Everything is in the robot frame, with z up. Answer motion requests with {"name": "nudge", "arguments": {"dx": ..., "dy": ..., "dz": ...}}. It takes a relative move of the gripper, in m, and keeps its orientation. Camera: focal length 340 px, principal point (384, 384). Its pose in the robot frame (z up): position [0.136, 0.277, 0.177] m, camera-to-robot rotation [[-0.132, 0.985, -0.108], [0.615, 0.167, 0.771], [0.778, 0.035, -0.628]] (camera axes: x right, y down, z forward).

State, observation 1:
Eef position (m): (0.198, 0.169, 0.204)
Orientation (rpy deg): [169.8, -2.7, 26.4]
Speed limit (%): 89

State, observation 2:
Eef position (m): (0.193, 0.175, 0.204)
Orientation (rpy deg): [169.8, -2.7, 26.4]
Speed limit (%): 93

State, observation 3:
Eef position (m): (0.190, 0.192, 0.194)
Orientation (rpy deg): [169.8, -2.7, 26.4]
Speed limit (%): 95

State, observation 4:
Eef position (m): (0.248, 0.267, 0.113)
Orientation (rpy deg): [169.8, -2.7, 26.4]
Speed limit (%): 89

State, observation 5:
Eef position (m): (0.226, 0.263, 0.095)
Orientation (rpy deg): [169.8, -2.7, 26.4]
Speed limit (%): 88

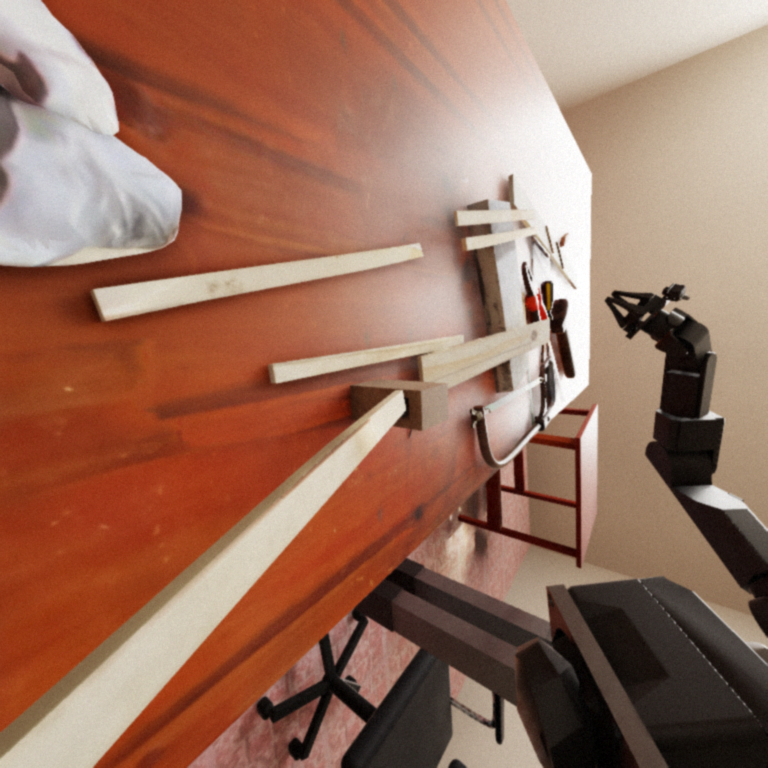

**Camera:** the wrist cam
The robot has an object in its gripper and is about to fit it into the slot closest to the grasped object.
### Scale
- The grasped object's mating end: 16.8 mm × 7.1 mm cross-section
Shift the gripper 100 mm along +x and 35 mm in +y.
{"name": "nudge", "arguments": {"dx": 0.100, "dy": 0.035, "dz": 0.000}}

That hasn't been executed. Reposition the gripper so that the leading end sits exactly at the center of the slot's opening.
{"name": "nudge", "arguments": {"dx": 0.005, "dy": 0.017, "dz": -0.008}}
